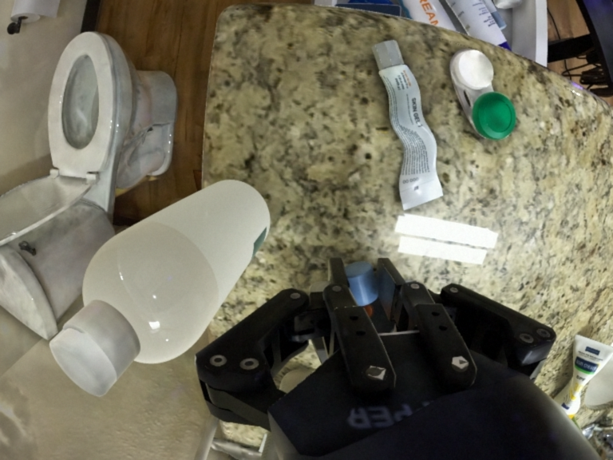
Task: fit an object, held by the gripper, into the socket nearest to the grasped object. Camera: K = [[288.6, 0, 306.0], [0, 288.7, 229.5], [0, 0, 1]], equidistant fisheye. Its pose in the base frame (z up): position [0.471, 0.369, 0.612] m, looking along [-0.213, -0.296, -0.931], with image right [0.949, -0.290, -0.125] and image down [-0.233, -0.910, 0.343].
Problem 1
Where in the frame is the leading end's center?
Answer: (362, 296)

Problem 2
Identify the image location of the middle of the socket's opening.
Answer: (354, 313)

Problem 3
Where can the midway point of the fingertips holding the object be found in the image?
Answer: (358, 272)

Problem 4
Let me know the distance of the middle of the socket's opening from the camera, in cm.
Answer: 18.2 cm

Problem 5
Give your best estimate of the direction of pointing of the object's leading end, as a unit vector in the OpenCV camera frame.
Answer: [0.29, 0.92, 0.24]

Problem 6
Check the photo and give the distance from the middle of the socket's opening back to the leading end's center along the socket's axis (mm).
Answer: 9.0 mm

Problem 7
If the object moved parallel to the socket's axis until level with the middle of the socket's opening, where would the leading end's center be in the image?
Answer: (365, 308)

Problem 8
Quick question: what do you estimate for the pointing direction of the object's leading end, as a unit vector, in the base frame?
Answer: [0.01, -1.00, 0.05]

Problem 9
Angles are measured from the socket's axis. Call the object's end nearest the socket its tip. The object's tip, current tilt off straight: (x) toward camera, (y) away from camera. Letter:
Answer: x

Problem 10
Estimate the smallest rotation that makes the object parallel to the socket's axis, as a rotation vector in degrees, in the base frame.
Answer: [3, 0, -1]

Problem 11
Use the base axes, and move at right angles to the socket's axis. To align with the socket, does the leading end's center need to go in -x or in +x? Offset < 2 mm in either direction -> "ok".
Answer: -x

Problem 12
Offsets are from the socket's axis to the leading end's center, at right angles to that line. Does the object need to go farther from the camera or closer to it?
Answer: Closer to the camera, by 2.6 mm.

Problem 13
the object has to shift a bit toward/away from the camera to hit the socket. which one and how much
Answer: toward, 2.6 mm
